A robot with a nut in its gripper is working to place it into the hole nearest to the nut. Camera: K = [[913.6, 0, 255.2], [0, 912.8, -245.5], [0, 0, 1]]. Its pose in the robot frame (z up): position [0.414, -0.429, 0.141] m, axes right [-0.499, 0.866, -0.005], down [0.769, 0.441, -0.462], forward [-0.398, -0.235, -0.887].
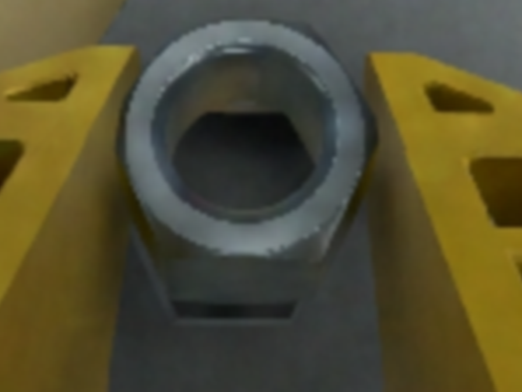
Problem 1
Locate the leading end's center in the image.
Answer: x=243, y=179

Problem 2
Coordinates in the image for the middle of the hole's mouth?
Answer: x=232, y=209

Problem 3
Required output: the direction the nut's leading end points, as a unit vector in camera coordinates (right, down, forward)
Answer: [-0.02, 0.74, 0.67]

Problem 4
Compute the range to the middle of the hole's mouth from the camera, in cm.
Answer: 12.2 cm

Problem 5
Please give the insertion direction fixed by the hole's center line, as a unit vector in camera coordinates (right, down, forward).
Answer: [0.01, 0.46, 0.89]

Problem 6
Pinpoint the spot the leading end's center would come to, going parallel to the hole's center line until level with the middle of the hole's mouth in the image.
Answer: x=246, y=188

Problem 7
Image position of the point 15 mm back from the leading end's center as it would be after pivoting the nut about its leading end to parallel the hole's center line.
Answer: x=240, y=170

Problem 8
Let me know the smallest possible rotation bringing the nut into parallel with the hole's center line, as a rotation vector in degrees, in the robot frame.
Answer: [-9, 18, 0]

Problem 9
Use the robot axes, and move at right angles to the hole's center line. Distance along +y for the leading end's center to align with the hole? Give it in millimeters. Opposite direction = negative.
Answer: -0.4

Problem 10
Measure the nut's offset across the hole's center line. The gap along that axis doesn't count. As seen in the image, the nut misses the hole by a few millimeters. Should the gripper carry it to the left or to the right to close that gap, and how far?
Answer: To the left, 1.7 mm

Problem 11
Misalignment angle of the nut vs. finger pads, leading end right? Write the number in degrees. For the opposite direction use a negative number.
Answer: -1.4

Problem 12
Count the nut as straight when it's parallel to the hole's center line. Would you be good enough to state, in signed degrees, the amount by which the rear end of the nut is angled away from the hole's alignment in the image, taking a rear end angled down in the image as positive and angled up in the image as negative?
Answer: -20.3°

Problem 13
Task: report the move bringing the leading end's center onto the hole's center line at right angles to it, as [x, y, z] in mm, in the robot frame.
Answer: [2.7, -0.4, 0.0]

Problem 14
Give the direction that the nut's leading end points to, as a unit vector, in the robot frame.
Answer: [0.31, 0.15, -0.94]

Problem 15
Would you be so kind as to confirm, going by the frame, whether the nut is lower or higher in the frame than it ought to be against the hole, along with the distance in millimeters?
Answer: Higher, 2.2 mm

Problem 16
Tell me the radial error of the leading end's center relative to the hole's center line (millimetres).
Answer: 2.7 mm
